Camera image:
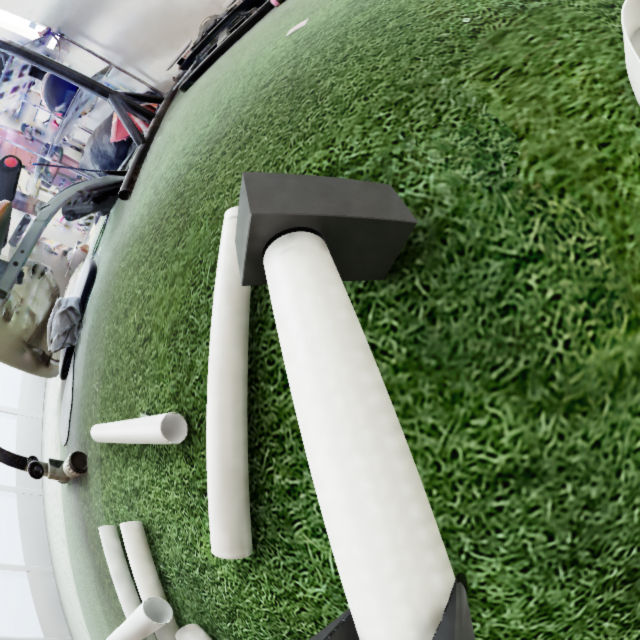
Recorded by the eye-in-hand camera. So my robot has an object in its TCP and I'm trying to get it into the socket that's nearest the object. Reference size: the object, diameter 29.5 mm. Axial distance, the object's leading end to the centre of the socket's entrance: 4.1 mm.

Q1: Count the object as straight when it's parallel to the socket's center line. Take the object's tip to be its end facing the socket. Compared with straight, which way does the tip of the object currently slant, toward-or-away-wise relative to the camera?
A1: Away from the camera

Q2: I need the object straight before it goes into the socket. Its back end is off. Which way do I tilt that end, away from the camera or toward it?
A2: Away from the camera.
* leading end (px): (296, 257)
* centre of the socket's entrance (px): (294, 252)
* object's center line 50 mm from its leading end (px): (324, 349)
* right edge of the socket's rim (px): (325, 242)
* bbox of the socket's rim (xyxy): [261, 226, 326, 274]
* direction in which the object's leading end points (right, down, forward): [-0.25, -0.77, 0.59]
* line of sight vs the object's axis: 42°
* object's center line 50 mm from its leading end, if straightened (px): (327, 356)
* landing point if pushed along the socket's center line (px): (294, 251)
